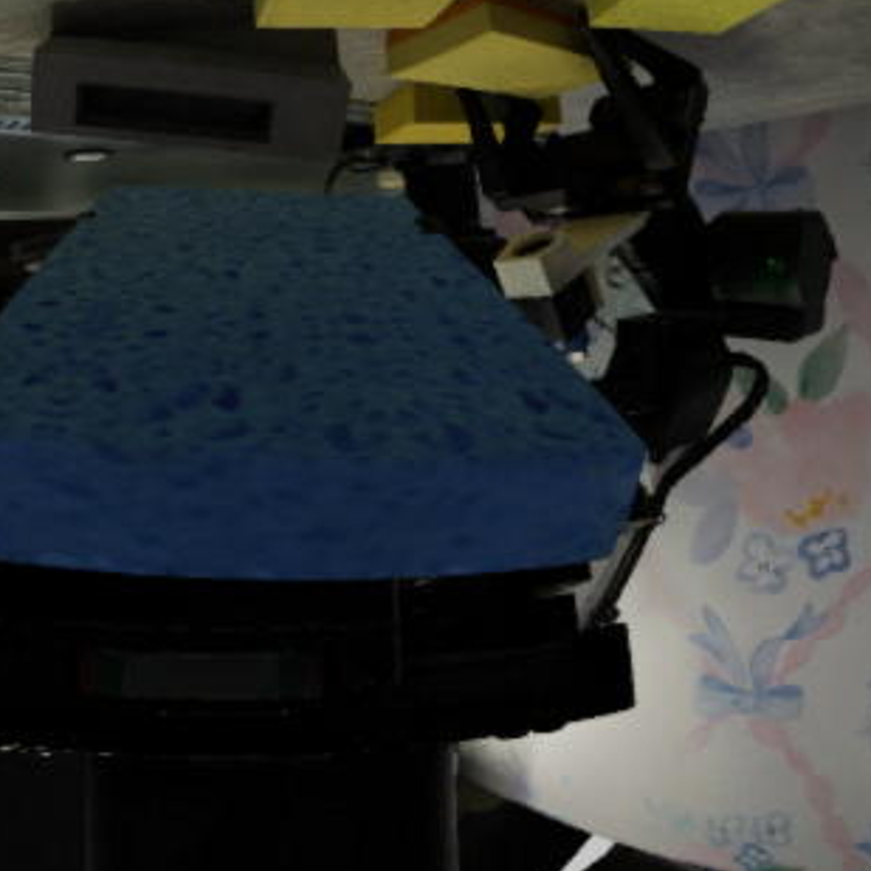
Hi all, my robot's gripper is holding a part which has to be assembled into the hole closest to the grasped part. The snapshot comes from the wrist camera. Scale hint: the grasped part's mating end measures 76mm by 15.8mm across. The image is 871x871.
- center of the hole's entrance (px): x=173, y=113
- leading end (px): x=257, y=219
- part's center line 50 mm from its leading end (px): x=264, y=283
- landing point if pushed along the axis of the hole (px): x=244, y=105
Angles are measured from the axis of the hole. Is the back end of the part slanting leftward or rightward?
It slants leftward.
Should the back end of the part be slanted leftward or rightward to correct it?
It should be slanted rightward.
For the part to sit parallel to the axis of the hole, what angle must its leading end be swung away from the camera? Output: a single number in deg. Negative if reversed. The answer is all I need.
-10
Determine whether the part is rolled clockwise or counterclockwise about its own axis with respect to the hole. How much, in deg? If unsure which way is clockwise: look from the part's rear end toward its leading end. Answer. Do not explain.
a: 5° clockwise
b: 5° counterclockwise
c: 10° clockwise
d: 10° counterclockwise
b
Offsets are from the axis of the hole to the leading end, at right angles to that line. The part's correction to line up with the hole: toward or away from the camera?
Away
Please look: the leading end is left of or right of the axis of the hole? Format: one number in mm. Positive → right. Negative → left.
27.5
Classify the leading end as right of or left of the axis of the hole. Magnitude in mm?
right, 27.5 mm
